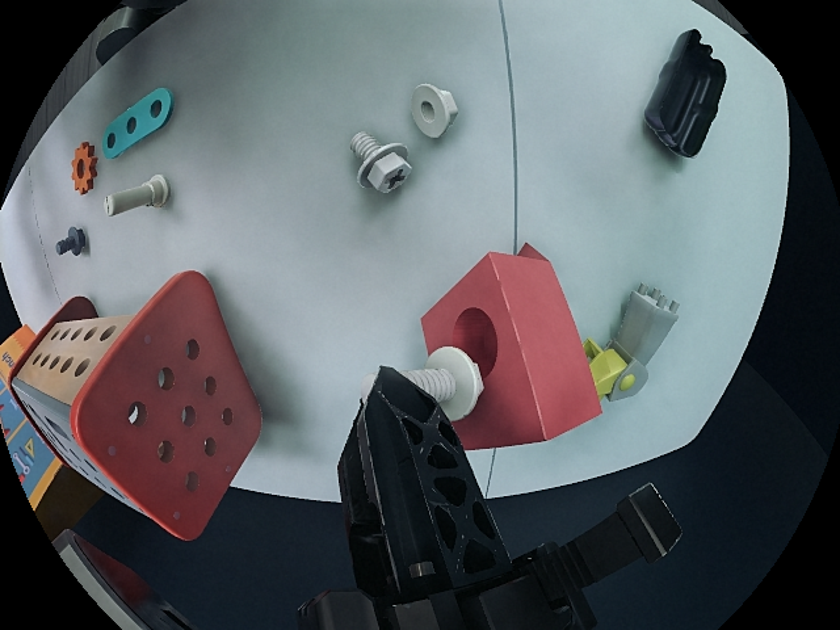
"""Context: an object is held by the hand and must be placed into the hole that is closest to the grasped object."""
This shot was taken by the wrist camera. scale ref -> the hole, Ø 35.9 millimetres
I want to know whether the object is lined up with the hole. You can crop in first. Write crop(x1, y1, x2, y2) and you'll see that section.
crop(330, 320, 570, 560)
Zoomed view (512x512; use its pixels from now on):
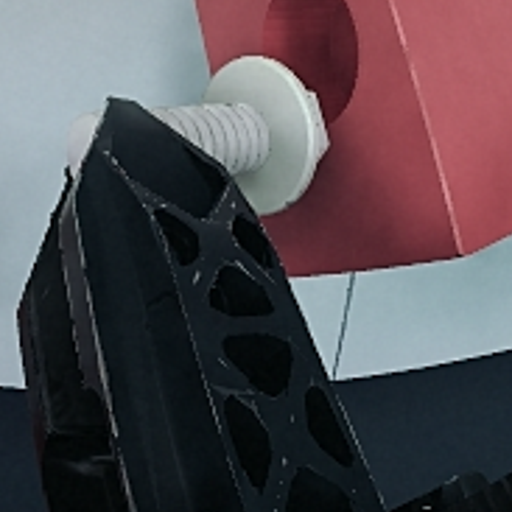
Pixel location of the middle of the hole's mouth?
(305, 51)
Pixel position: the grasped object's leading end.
(289, 131)
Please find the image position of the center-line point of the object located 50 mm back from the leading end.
(102, 152)
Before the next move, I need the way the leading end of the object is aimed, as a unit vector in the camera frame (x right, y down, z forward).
[0.75, 0.07, 0.65]
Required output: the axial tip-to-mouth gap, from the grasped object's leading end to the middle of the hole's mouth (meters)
0.0046 m
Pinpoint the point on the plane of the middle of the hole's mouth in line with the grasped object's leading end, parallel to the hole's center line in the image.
(305, 128)
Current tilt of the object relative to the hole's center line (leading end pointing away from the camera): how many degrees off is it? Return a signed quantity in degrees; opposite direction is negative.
14
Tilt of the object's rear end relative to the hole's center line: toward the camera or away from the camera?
toward
